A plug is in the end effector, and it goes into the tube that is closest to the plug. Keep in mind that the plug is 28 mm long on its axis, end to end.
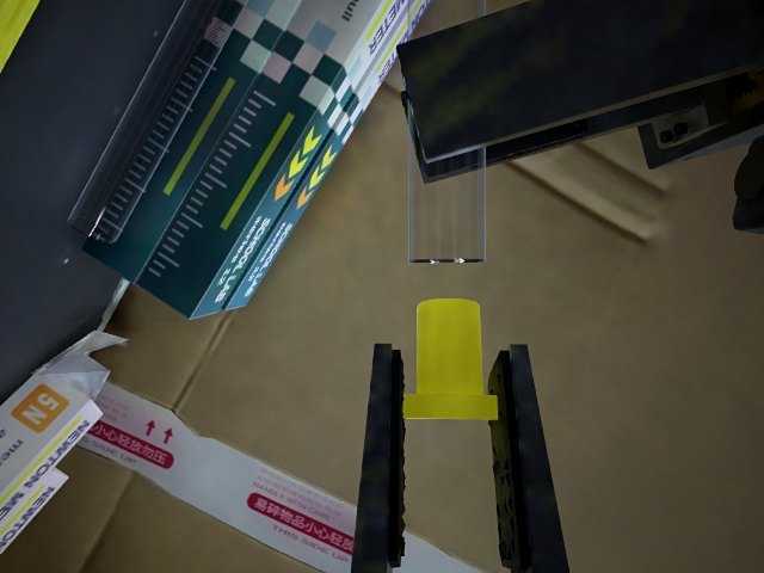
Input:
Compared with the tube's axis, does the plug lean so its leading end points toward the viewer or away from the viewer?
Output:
away
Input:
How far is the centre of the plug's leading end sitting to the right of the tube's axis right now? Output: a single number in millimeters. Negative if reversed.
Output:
0.3
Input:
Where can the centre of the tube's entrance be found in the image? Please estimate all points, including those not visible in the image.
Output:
(446, 262)
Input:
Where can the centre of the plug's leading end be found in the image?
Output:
(448, 305)
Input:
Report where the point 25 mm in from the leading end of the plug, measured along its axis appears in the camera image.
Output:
(450, 404)
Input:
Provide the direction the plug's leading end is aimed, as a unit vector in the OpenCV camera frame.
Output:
[0.01, -0.97, 0.26]
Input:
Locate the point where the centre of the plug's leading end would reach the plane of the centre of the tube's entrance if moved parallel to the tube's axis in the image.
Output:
(448, 262)
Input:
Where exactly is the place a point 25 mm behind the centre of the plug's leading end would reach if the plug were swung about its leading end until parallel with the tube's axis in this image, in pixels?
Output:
(448, 400)
